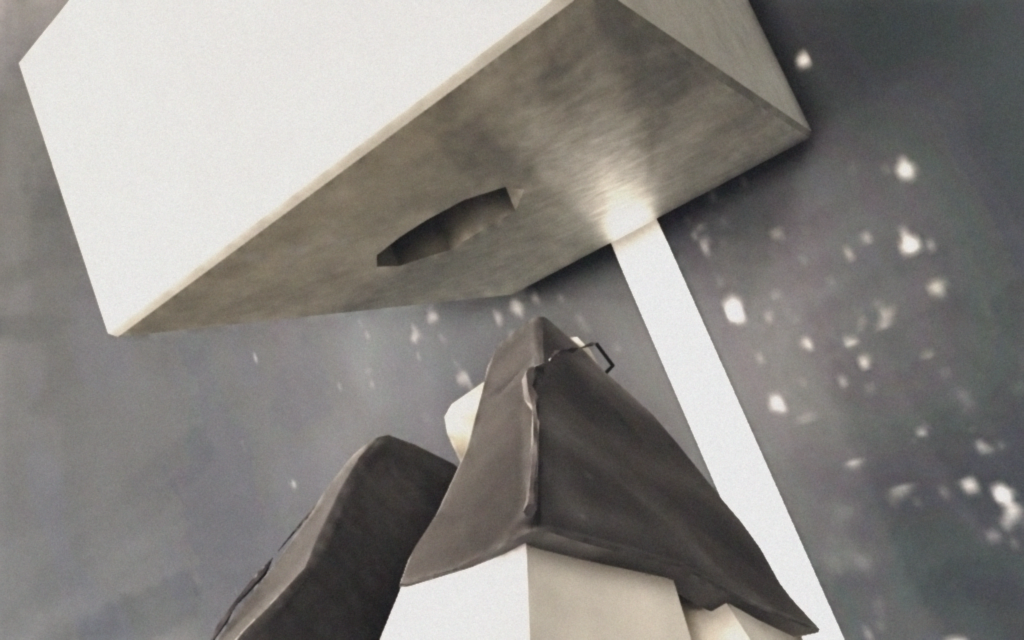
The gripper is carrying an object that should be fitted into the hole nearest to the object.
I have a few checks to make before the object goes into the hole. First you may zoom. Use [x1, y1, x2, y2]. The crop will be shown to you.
[330, 30, 710, 410]
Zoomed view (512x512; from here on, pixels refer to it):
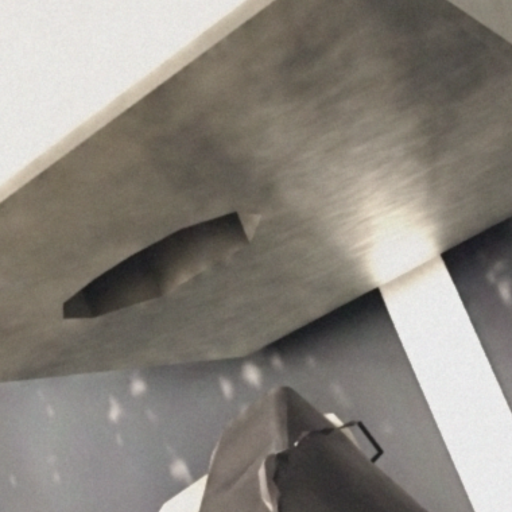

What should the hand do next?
Tilt the object's tail end 4 degrees left and 9 degrees to the far side, pivoting on its leading end. Then guide it straight in.

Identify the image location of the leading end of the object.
[238, 461]

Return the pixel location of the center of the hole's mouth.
[161, 268]

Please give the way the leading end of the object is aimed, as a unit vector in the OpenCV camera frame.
[-0.44, -0.85, 0.28]

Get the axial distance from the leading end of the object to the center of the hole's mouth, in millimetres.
16.0

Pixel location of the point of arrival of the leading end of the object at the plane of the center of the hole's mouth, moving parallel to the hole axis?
[160, 269]

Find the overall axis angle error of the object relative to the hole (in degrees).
10
